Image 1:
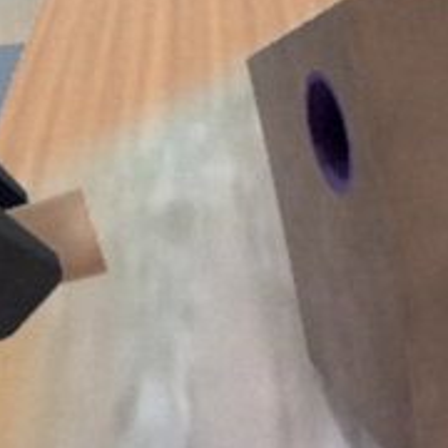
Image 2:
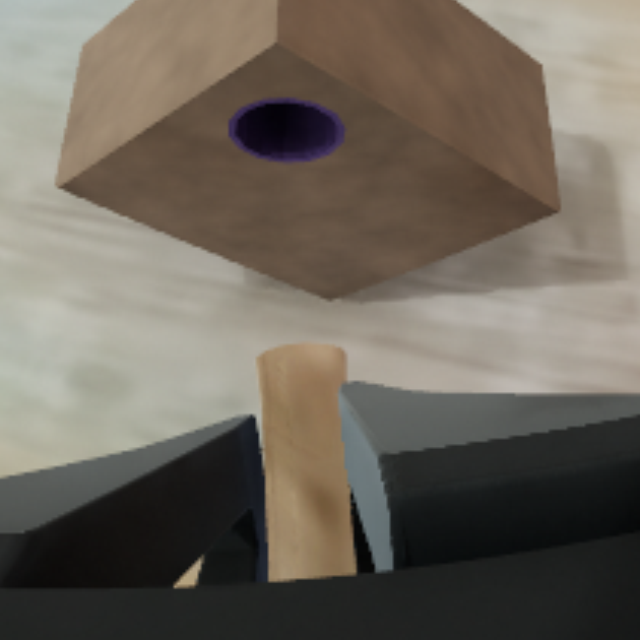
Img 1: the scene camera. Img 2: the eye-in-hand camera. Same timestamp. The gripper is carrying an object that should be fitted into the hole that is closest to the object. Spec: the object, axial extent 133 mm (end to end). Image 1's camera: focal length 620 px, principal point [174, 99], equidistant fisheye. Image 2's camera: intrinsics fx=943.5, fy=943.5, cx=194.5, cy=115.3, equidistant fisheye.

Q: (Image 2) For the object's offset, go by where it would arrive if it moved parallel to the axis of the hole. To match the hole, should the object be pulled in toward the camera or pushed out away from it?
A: Pulled in

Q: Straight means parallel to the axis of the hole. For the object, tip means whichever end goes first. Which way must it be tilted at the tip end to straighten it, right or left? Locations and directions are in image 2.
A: right

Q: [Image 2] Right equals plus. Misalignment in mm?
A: 3.4 mm

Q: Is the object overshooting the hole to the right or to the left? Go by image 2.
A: right

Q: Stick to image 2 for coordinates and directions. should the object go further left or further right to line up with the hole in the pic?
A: further left
